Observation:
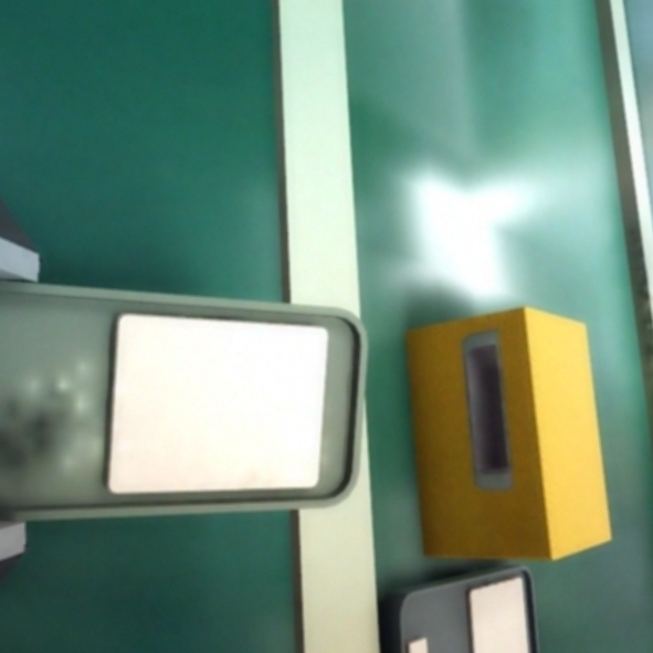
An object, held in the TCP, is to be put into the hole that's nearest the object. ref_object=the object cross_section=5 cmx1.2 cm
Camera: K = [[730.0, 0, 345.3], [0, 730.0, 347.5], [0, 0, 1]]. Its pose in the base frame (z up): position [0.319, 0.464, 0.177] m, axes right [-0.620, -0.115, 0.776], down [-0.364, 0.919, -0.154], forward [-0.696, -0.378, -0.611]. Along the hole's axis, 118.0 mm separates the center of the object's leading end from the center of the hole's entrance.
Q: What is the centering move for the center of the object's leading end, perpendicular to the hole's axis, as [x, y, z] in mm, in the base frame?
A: [1.0, -3.3, -24.2]
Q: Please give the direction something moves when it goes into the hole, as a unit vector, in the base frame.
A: [-0.96, -0.29, 0.00]
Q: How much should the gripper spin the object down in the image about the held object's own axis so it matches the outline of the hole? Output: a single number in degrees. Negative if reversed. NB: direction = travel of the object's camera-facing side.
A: -14
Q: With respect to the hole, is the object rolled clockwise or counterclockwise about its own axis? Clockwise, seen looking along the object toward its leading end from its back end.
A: clockwise
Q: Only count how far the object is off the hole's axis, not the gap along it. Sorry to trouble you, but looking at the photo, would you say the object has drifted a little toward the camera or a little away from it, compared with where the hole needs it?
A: toward
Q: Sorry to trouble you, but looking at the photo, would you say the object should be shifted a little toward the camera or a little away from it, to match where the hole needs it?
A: away
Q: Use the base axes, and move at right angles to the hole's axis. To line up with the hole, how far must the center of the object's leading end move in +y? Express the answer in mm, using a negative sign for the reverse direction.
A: -3.3
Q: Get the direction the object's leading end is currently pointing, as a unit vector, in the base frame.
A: [-0.87, -0.21, 0.45]
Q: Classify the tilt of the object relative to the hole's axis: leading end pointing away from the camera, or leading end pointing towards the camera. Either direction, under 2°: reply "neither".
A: towards
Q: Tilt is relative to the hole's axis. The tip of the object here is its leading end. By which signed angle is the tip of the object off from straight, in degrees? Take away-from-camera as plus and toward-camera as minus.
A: -27°
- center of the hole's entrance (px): x=486, y=409
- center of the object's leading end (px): x=354, y=405
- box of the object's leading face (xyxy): [340, 326, 369, 489]
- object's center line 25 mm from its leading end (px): x=262, y=404
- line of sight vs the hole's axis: 28°
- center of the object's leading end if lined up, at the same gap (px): x=286, y=402
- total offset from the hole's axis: 24.5 mm
